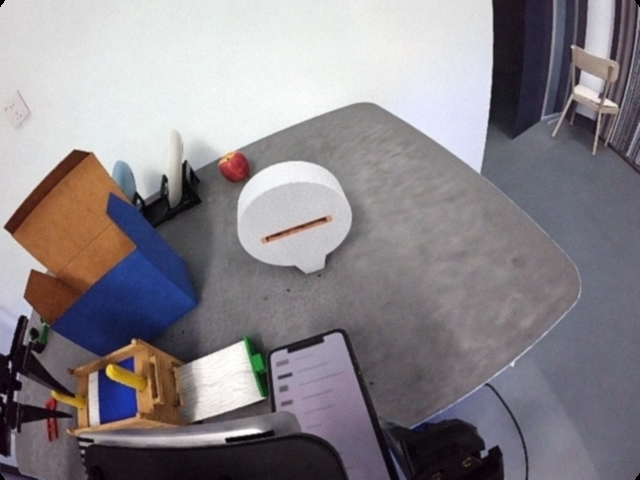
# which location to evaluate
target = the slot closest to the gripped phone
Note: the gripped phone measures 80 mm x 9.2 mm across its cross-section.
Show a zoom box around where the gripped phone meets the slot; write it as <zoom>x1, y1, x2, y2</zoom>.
<zoom>90, 160, 410, 480</zoom>
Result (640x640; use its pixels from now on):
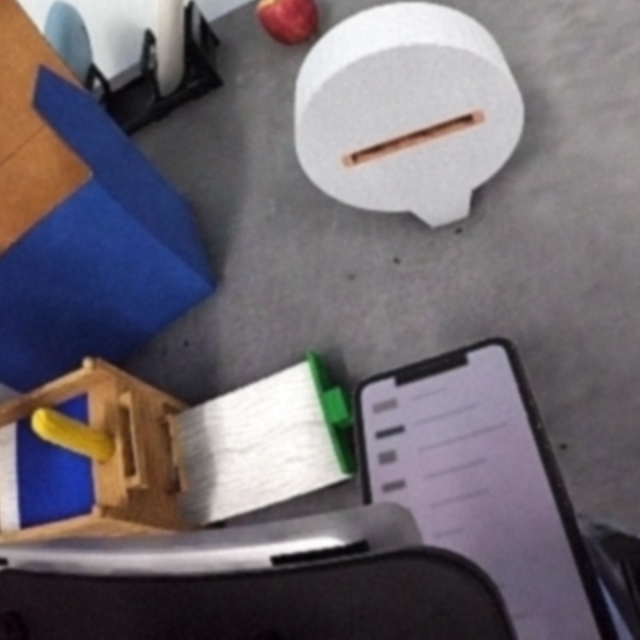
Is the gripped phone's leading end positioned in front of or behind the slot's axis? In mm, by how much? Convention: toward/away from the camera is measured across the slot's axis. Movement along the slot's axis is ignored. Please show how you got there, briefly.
Leading end at [431, 360], slot at [412, 139]
Gap along the axis ≈ 144.9 mm
Pushed straight in, it lands at [388, 142]
Its miss has a component of 1.5 px toward the viewer
Scale that way ≈ 1.13 px/mm
Offset = 1.5 / 1.13 = 1.3 mm
=> in front, 1.3 mm
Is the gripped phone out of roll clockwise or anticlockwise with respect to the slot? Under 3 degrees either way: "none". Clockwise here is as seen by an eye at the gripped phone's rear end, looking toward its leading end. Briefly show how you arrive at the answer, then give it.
Across its leading end, its midline runs from [363, 381] to [501, 337]
Matched to the slot, that would run from [363, 381] to [501, 337]
So it's rolled about 0°
=> none
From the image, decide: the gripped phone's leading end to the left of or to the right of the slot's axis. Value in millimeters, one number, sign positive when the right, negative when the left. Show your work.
Leading end at [431, 360], slot at [412, 139]
Gap along the axis ≈ 144.9 mm
Pushed straight in, it lands at [388, 142]
Its miss has a component of 24.4 px to the left
Scale that way ≈ 1.6 px/mm
Offset = 24.4 / 1.6 = 15.2 mm
=> -15.2
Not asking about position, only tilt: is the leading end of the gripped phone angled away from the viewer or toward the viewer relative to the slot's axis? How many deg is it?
away, 14 degrees
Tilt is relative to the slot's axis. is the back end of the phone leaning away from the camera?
no
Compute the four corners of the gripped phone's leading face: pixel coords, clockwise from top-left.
[359, 377], [499, 332], [503, 342], [367, 386]
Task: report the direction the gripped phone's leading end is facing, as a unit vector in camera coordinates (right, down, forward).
[-0.19, -0.53, 0.82]
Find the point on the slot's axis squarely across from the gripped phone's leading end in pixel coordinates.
[463, 355]
